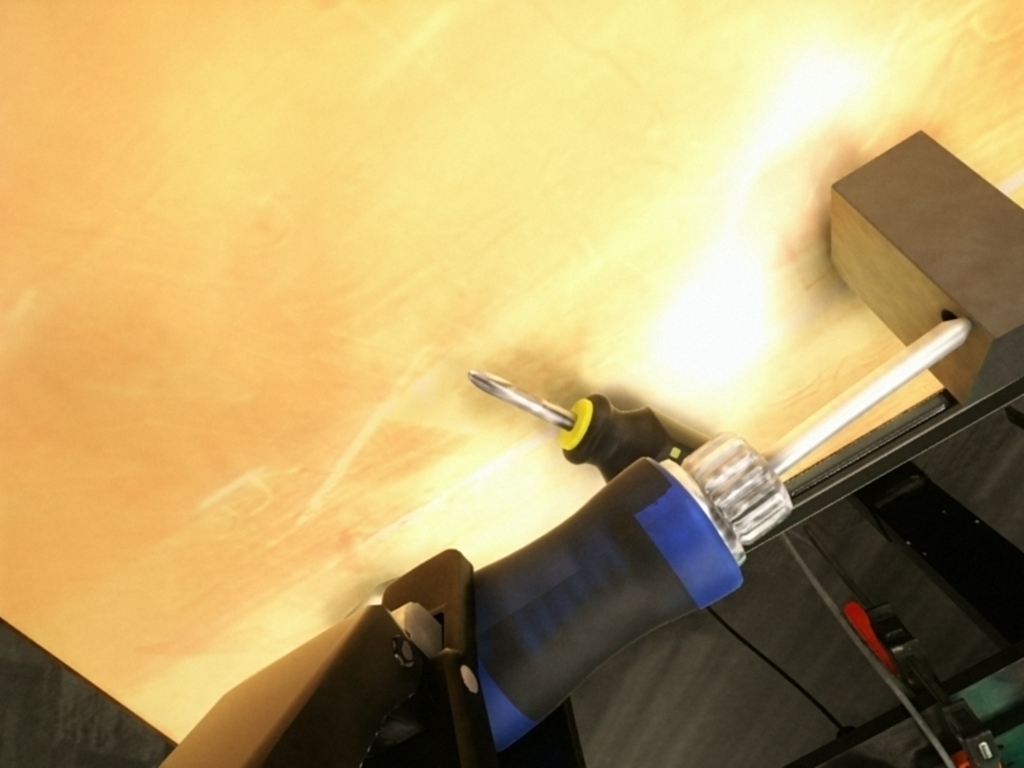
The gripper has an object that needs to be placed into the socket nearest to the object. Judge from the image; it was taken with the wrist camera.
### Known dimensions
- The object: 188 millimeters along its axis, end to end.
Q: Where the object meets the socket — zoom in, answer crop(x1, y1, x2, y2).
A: crop(800, 210, 1010, 420)
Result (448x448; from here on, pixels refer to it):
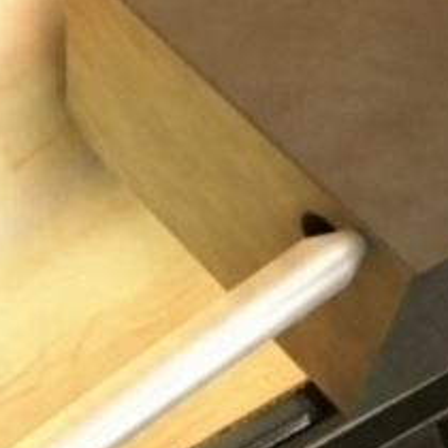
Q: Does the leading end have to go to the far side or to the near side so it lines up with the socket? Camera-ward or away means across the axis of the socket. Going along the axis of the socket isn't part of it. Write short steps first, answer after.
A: Leading end at [355, 240], socket at [326, 242]
Gap along the axis ≈ 0.4 mm
Pushed straight in, it lands at [358, 238]
Its miss has a component of 27.6 px to the near side
Scale that way ≈ 4.09 px/mm
Offset = 27.6 / 4.09 = 6.7 mm
So: Far side
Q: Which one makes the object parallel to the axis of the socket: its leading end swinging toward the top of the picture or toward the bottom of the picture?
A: Down
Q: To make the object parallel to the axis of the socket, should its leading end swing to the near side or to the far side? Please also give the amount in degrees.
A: 7° to the near side
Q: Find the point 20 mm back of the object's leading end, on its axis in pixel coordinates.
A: [202, 348]
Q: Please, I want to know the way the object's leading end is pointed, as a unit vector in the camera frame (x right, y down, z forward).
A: [0.82, -0.58, -0.02]
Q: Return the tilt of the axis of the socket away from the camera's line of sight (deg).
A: 68
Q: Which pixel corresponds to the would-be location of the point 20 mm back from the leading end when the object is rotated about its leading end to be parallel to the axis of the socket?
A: [182, 337]
